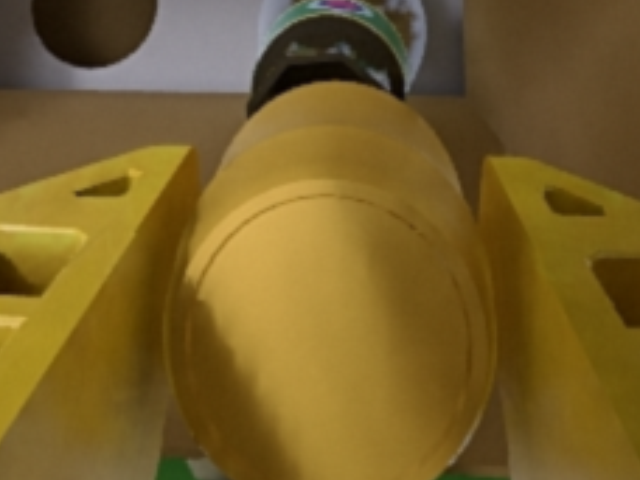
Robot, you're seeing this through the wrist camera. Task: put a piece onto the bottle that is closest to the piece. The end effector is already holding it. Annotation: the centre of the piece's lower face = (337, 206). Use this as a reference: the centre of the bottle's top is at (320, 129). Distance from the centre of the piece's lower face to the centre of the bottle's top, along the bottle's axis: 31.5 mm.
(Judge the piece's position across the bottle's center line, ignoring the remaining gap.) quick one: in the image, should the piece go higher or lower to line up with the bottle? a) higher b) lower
a
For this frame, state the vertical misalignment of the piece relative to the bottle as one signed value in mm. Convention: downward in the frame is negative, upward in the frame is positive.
-2 mm
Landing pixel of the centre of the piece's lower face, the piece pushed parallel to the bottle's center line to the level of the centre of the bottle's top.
(343, 143)
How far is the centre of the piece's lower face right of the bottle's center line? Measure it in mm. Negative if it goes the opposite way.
4
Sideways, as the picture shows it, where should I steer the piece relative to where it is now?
Further left
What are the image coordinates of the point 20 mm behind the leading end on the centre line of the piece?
(332, 274)
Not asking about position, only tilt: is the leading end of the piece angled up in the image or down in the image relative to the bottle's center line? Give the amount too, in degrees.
1° up
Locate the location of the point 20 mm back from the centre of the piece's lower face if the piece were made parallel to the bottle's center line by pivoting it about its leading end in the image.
(331, 270)
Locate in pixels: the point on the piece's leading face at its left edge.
(215, 204)
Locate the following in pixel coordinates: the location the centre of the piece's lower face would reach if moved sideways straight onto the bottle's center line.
(308, 187)
